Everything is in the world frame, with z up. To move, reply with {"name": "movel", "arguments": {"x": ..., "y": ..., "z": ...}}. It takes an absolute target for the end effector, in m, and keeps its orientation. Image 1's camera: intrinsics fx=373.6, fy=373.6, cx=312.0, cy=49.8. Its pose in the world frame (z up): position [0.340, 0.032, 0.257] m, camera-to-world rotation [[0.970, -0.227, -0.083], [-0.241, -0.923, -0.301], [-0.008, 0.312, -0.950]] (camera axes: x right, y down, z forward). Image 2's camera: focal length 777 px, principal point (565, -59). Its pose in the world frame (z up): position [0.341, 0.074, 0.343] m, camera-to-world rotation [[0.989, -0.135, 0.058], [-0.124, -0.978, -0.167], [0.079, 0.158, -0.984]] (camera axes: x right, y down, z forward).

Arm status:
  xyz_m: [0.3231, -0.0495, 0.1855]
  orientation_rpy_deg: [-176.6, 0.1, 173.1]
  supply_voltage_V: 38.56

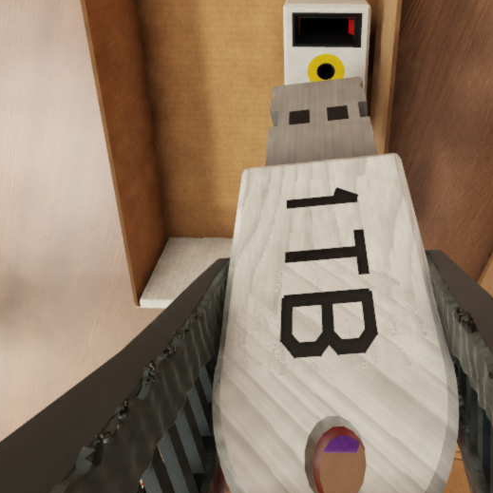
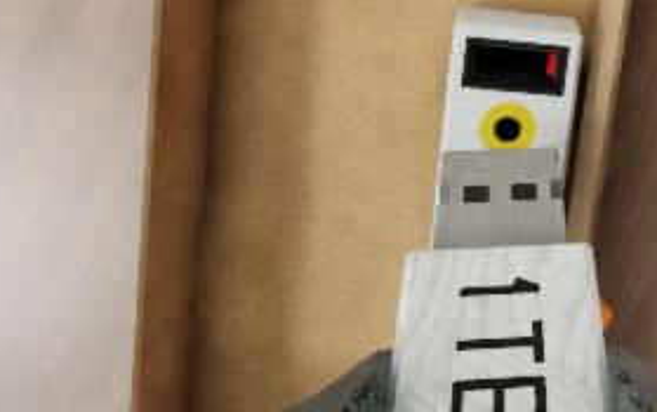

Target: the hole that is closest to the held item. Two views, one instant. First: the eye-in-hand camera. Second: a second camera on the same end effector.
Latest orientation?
[-176.6, 0.1, 173.1]
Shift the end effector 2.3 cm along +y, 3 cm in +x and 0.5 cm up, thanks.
{"name": "movel", "arguments": {"x": 0.3531, "y": -0.0265, "z": 0.1905}}
